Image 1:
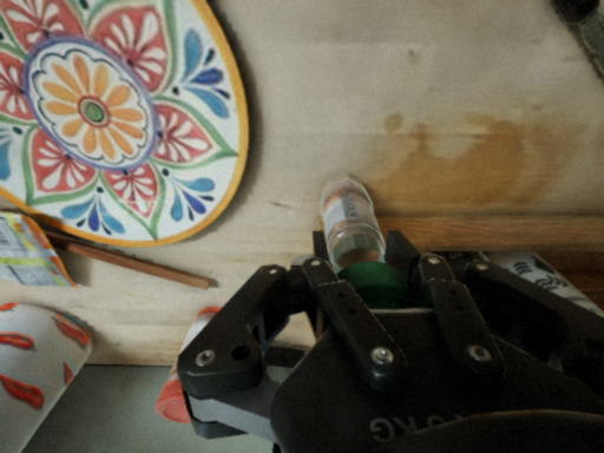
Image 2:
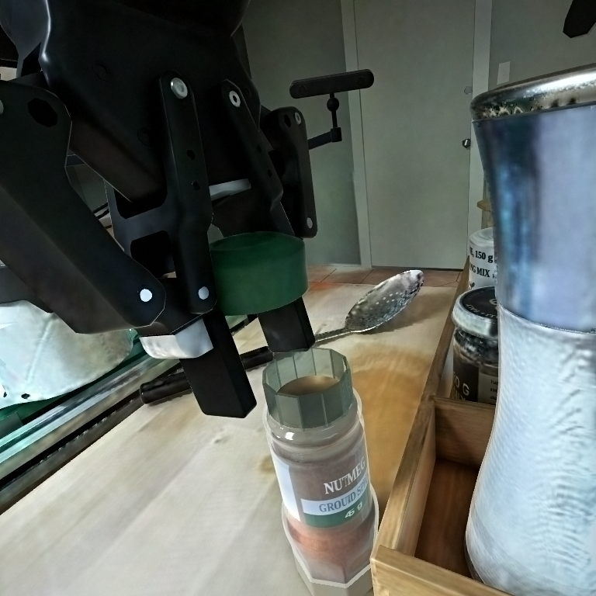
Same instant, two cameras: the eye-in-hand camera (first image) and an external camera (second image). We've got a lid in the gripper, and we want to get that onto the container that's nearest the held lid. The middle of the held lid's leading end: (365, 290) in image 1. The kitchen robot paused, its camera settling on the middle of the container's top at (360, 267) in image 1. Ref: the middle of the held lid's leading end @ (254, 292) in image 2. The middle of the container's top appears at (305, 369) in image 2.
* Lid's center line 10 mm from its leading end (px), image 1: (369, 305)
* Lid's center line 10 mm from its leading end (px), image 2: (249, 266)
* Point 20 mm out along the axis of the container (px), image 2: (297, 323)
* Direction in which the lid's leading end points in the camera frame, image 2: [0.14, 0.92, 0.37]
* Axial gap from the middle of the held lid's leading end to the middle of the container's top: 33.5 mm
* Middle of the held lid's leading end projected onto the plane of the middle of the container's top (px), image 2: (271, 370)
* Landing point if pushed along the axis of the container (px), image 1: (356, 250)
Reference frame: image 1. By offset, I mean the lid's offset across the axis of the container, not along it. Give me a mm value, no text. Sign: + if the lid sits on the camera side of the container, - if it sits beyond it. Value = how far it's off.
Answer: 14.0
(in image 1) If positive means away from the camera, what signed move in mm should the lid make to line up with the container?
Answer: +14.0 mm
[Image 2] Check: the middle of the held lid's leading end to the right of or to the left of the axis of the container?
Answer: Left
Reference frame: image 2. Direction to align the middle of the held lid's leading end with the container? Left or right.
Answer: Right
